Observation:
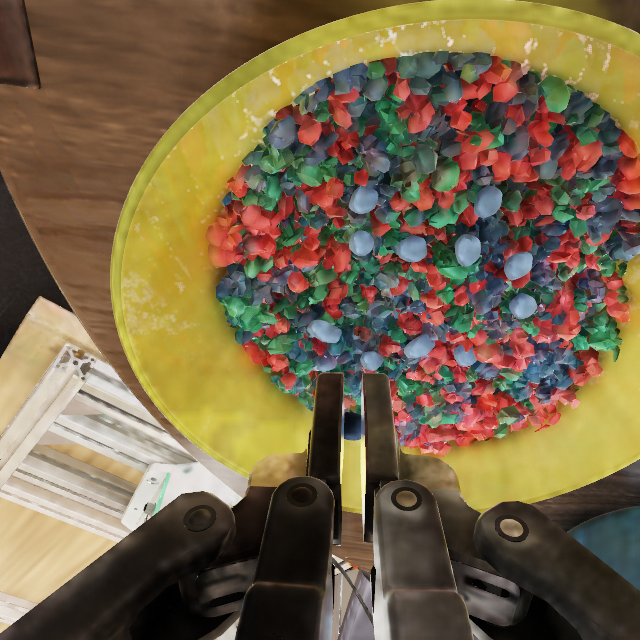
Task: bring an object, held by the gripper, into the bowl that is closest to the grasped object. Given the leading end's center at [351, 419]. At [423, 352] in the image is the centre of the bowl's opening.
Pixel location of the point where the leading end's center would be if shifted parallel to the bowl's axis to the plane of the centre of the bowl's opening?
[353, 373]
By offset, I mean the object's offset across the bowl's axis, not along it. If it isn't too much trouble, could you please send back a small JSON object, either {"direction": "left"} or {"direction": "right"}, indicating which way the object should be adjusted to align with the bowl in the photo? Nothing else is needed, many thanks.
{"direction": "right"}
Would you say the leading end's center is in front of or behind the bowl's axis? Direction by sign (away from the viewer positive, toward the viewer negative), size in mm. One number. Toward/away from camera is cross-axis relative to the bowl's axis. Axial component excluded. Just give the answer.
7.7
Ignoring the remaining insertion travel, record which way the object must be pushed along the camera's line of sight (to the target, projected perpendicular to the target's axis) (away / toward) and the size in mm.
Toward, 7.7 mm
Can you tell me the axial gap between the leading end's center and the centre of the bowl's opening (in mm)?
17.3
